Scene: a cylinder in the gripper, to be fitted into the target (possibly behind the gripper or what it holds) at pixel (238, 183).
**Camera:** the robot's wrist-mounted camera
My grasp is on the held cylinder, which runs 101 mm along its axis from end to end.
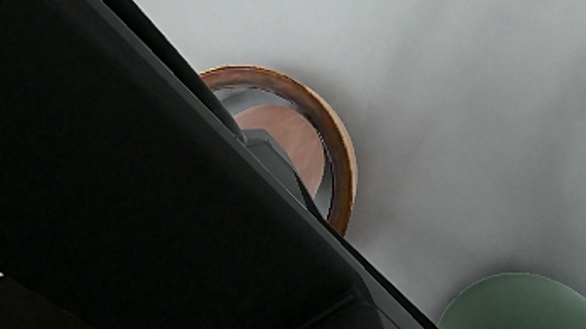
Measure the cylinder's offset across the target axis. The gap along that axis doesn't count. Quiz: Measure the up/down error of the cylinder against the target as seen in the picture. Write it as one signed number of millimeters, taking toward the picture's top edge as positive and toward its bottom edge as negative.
+10 mm

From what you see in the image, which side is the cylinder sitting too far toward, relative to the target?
The right

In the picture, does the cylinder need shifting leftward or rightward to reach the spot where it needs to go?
It needs shifting leftward.

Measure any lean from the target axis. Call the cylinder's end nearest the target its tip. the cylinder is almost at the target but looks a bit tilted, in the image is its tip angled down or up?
its tip is angled up.

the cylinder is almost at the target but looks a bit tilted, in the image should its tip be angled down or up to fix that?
its tip should be angled down.

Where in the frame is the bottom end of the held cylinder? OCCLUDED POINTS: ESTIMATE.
[270, 159]

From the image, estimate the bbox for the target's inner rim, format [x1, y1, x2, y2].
[146, 87, 333, 286]

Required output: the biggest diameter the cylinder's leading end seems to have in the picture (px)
112 px

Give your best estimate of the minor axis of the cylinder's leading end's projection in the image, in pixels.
106 px

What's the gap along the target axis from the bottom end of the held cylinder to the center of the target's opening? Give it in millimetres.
Hard to tell from nearly end-on: about 1 to 25 mm. A look from the side would settle it.

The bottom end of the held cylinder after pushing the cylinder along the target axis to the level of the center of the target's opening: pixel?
[272, 158]

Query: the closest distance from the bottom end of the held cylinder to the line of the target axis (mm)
17 mm
